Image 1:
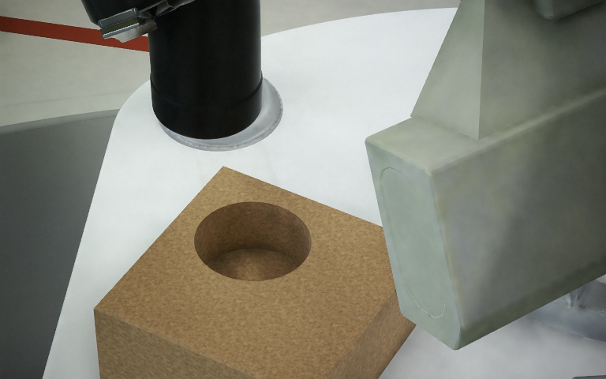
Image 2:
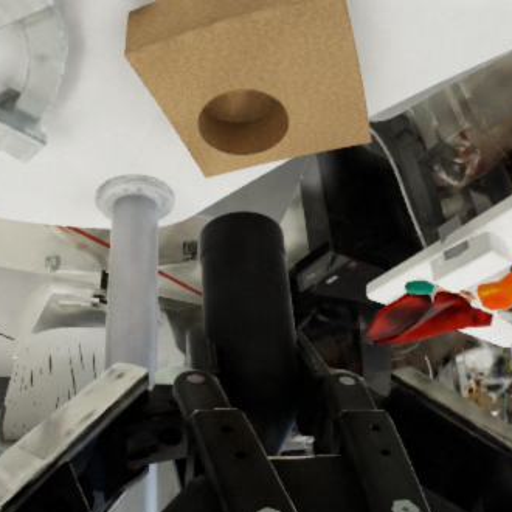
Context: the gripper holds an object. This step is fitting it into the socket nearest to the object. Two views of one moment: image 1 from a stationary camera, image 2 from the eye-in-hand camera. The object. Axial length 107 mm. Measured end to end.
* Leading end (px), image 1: (207, 107)
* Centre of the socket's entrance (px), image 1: (252, 240)
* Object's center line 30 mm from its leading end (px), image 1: (204, 25)
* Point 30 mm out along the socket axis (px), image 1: (251, 164)
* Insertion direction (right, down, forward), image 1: [-0.01, 0.74, 0.67]
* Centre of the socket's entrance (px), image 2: (243, 124)
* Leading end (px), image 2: (240, 233)
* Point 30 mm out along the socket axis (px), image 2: (251, 184)
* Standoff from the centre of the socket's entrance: 34.5 mm
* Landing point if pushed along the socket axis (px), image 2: (233, 165)
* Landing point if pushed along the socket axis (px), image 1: (210, 194)
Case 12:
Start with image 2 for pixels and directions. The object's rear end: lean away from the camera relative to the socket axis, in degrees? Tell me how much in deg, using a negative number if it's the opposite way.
0
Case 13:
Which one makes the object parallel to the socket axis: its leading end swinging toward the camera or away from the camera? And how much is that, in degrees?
0°
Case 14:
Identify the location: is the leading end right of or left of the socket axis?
Left
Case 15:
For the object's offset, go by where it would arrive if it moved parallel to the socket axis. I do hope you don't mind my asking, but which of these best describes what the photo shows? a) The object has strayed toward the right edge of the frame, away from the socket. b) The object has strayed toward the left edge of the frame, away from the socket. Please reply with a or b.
b
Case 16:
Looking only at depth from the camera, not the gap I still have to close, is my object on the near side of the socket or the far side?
It's on the far side.
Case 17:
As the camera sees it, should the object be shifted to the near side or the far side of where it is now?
the near side
